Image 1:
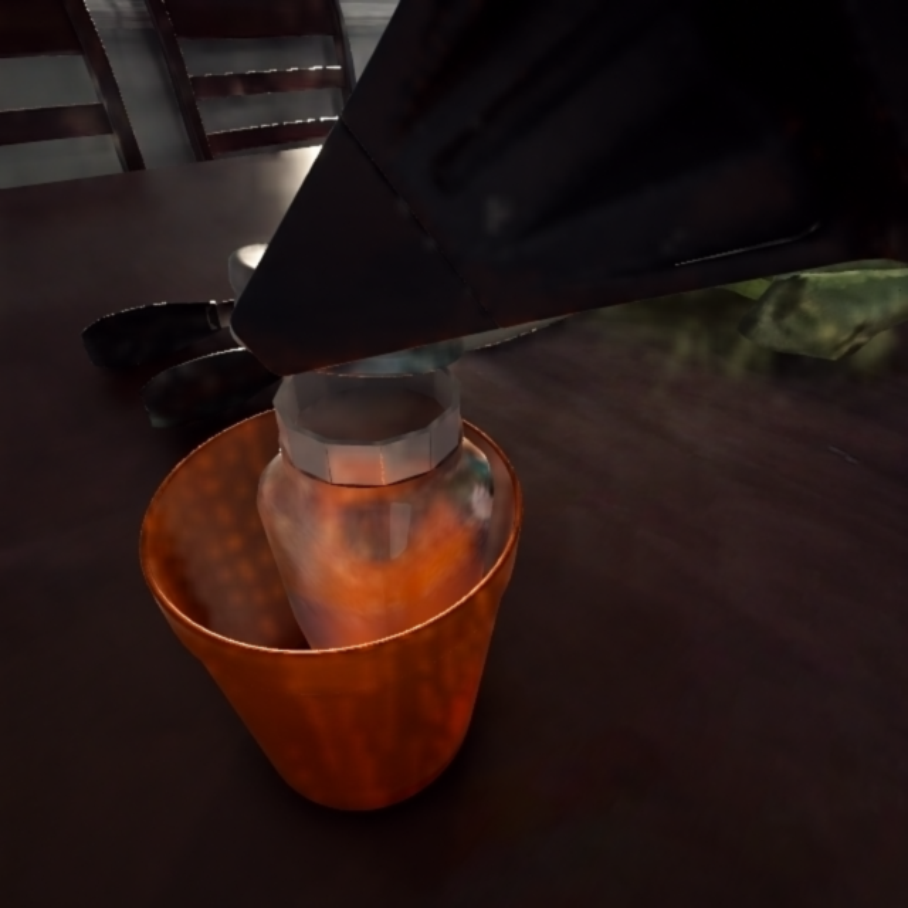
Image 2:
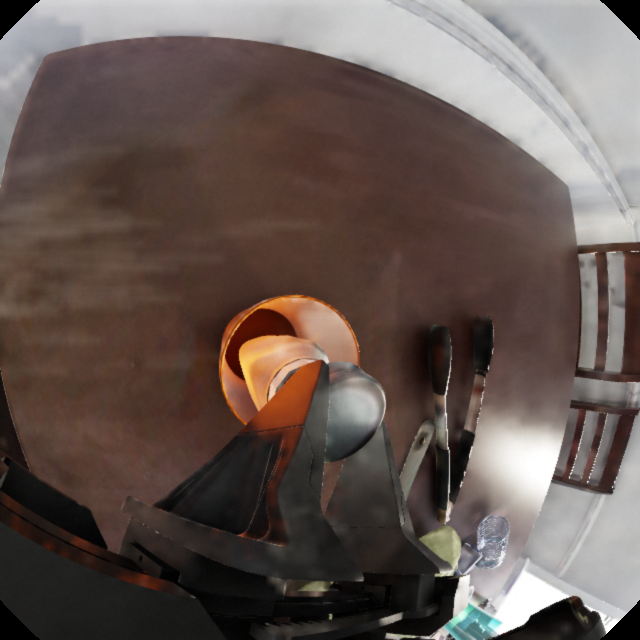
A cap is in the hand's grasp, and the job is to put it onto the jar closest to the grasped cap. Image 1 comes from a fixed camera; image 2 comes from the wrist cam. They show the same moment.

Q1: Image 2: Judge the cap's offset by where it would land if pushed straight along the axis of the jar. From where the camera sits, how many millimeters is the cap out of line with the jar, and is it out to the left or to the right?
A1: 3.6 mm, to the right
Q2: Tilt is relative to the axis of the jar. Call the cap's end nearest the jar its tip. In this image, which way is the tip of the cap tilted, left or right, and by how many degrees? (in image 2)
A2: Left, 3 degrees
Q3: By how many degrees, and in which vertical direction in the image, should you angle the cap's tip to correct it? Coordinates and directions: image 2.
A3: 12° down
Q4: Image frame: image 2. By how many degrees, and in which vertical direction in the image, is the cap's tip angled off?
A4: 12° up
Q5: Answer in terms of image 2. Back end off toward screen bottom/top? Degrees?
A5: Toward screen bottom, 12°
